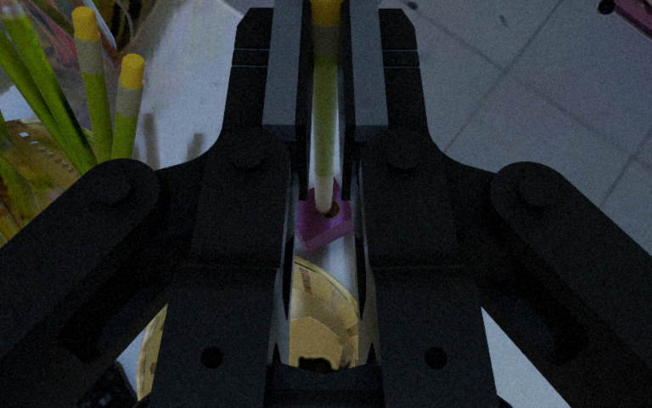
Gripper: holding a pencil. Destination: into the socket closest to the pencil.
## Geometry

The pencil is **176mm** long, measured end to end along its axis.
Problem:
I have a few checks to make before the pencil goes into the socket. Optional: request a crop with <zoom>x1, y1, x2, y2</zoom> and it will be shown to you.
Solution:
<zoom>270, 150, 370, 250</zoom>
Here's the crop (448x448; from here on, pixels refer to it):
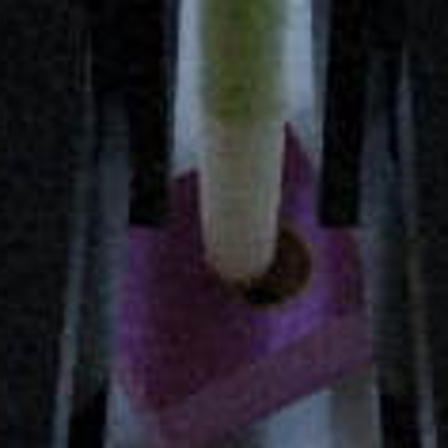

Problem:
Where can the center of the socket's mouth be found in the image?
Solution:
[268, 264]

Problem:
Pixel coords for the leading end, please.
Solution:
[239, 251]

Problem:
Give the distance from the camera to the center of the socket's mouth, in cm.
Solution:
27.3 cm

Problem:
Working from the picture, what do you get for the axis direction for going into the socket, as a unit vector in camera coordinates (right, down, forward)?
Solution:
[-0.01, 0.25, 0.97]

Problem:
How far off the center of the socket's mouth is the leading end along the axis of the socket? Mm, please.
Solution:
Hard to tell when looking along the axis: probably 0 to 17 mm. A look from the side would settle it.

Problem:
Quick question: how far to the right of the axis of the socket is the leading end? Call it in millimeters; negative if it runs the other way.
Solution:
-3

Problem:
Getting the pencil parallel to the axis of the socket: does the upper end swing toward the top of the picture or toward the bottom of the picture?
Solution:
Up

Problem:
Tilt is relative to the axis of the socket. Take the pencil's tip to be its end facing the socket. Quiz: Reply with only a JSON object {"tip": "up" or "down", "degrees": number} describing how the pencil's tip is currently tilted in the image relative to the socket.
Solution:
{"tip": "up", "degrees": 2}

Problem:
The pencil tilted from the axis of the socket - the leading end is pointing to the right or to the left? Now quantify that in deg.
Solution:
0°
